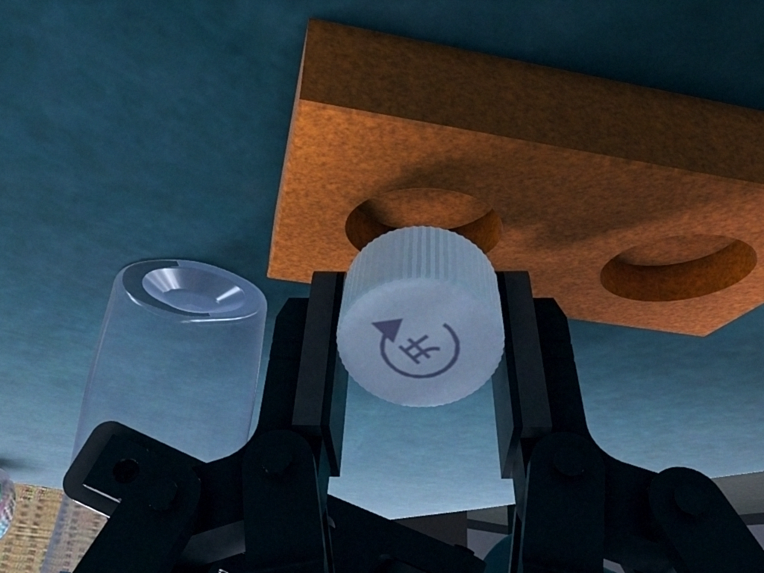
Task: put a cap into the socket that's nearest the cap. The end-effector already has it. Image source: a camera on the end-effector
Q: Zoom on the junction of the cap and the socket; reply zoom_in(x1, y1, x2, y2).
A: zoom_in(160, 110, 530, 480)
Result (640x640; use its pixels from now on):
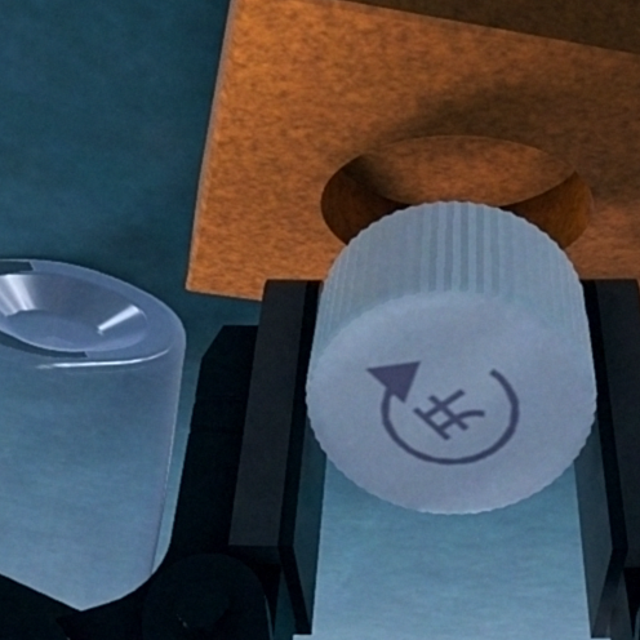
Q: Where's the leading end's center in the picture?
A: (452, 316)
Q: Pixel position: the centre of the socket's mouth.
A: (456, 212)
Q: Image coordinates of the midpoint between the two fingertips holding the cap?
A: (449, 362)
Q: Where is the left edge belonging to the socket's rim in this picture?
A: (320, 210)
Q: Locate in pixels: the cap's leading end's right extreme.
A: (585, 318)
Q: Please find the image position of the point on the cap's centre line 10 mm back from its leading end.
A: (450, 365)
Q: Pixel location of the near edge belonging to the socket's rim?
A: (457, 135)
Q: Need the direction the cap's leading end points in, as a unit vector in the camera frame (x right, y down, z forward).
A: [0.06, -0.55, 0.83]
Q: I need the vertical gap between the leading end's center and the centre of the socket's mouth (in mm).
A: 19.7
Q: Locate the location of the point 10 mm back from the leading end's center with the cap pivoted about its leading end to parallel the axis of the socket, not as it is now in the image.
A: (450, 393)
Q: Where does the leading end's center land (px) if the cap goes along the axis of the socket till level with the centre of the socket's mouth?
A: (454, 176)
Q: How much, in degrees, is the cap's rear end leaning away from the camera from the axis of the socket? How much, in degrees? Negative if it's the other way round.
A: -31
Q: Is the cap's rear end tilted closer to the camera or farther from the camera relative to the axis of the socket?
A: Closer
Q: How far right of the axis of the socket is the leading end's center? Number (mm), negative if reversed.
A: -0.3
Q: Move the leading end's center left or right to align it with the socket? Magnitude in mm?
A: 0.3 mm right
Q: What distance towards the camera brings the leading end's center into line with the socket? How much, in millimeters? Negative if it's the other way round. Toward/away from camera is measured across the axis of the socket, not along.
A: -8.8
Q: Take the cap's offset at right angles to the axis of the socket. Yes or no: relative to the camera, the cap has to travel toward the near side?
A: No
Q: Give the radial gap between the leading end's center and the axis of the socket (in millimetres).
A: 8.8
